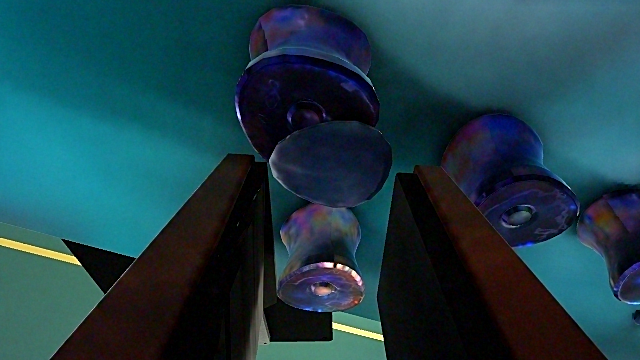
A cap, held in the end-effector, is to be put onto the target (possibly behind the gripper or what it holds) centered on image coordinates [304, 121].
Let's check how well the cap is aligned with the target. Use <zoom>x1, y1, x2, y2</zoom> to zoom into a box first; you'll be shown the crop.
<zoom>170, 0, 520, 350</zoom>
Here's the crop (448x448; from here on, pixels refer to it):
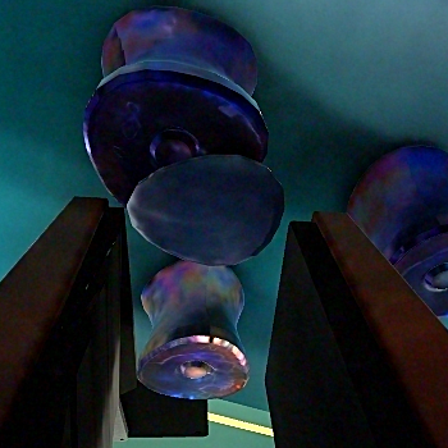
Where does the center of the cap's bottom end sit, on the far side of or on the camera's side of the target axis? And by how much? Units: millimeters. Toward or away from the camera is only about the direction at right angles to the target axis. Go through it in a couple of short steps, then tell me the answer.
Leading end at (209, 211), target at (172, 155)
Gap along the axis ≈ 3.4 mm
Pushed straight on, it lands at (208, 194)
Its miss has a component of 38.1 px away from the camera
Scale that way ≈ 6.11 px/mm
Offset = 38.1 / 6.11 = 6.2 mm
Answer: 6.2 mm to the far side
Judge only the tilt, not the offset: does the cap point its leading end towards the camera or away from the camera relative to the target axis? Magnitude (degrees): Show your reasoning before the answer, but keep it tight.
If it were straight, the cap would be seen about 41° from end-on
It's seen about 45° from end-on
Its tail end leans 45 - 41 = 4° away from the camera, so its leading end points towards the camera
Answer: 4° towards
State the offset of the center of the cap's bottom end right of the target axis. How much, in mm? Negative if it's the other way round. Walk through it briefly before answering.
Leading end at (209, 211), target at (172, 155)
Gap along the axis ≈ 3.4 mm
Pushed straight on, it lands at (208, 194)
Its miss has a component of 36.5 px right
Scale that way ≈ 7.62 px/mm
Offset = 36.5 / 7.62 = 4.8 mm
Answer: 4.8
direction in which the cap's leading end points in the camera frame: [0.03, -0.74, 0.67]
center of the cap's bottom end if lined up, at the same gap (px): (171, 172)
